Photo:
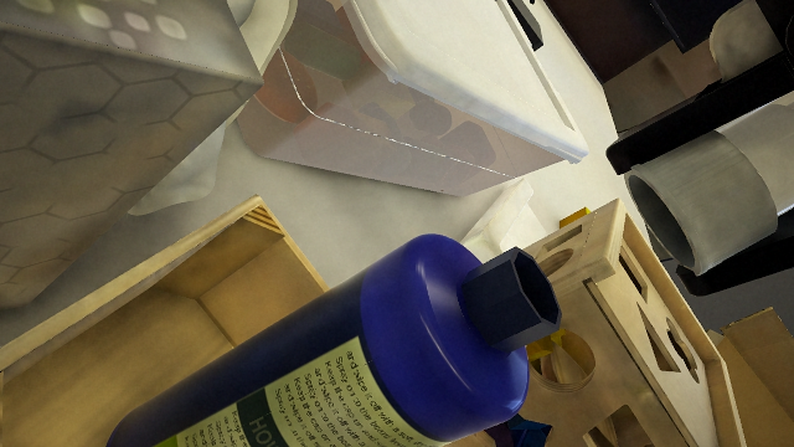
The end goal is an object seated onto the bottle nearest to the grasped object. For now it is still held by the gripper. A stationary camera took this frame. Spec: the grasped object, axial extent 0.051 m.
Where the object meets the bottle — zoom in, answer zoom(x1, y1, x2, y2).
zoom(394, 30, 794, 430)
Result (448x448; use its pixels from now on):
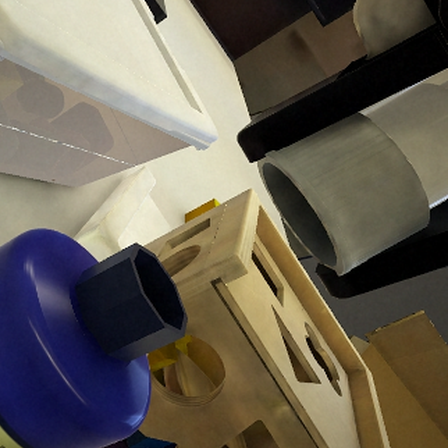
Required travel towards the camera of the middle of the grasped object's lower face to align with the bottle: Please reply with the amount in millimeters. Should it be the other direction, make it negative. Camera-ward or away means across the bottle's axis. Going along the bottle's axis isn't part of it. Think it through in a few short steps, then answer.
Leading end at (297, 214), bottle at (159, 288)
Gap along the axis ≈ 31.1 mm
Pushed straight on, it lands at (160, 283)
Its miss has a component of 2.9 px away from the camera
Scale that way ≈ 1.53 px/mm
Offset = 2.9 / 1.53 = 1.9 mm
Answer: 1.9
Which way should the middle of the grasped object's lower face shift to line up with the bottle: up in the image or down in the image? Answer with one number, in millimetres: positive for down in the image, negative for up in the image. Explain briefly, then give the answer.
Leading end at (297, 214), bottle at (159, 288)
Gap along the axis ≈ 31.1 mm
Pushed straight on, it lands at (160, 283)
Its miss has a component of 4.2 px up in the image
Scale that way ≈ 4.75 px/mm
Offset = 4.2 / 4.75 = 0.9 mm
Answer: 0.9
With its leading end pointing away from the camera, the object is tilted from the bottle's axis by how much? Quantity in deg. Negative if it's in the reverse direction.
-19
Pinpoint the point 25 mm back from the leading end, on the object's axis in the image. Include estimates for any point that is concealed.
(417, 146)
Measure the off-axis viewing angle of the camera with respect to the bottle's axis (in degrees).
71°
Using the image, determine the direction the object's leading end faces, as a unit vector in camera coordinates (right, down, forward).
[-0.85, 0.51, 0.14]
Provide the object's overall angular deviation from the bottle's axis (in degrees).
20°
